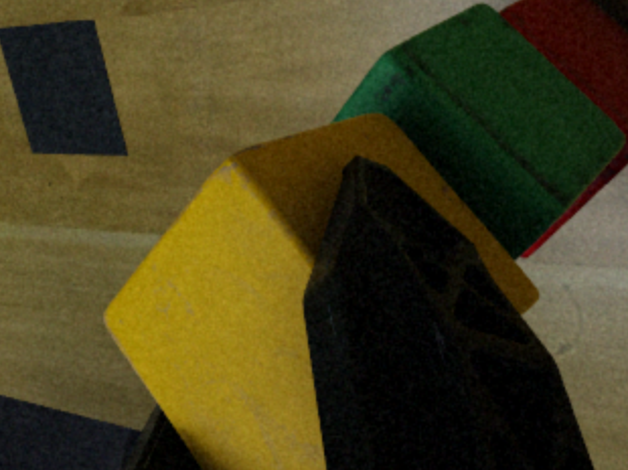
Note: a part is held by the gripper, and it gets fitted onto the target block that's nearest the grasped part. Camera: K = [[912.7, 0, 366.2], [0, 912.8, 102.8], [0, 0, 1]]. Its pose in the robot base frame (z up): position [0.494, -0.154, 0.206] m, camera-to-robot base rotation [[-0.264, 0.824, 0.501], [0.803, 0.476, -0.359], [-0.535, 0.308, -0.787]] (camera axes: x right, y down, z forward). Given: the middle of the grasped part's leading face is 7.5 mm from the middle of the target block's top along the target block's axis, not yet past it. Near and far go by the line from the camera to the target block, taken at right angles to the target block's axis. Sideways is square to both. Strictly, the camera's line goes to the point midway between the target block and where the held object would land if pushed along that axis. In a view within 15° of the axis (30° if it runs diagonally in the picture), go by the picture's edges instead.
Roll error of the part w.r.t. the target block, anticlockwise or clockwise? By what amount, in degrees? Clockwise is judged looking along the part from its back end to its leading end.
1° clockwise
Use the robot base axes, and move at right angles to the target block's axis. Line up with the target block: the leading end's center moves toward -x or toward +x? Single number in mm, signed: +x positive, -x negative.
-7.5
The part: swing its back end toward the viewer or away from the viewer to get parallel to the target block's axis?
Away
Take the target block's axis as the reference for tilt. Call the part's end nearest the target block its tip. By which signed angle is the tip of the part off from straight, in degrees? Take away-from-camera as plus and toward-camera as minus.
+7°
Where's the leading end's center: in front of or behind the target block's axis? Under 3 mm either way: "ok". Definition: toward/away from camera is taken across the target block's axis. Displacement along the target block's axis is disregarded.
Behind
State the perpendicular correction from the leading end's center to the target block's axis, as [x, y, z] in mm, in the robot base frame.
[-7.5, -4.3, 0.0]
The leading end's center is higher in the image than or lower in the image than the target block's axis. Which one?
Lower
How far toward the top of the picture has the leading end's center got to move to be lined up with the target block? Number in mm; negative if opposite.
6.9
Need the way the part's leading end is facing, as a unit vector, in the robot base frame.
[0.16, 0.06, -0.98]
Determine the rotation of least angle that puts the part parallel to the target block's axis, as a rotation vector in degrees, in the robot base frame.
[-4, 9, 0]
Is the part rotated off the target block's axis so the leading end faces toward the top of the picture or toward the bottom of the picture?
Down
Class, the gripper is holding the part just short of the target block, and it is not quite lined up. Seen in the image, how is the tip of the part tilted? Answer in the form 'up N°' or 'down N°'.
down 7°
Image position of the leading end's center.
[390, 268]
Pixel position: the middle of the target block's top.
[404, 204]
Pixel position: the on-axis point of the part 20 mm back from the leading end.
[323, 305]
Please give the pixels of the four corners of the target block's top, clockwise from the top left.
[381, 48], [557, 221], [424, 346], [278, 190]
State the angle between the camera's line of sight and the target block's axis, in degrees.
40
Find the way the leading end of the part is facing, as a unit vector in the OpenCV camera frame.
[0.53, -0.14, 0.83]
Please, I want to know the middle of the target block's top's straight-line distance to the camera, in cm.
16.2 cm
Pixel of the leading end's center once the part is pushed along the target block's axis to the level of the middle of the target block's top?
[411, 249]
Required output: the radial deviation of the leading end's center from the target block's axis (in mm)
8.6
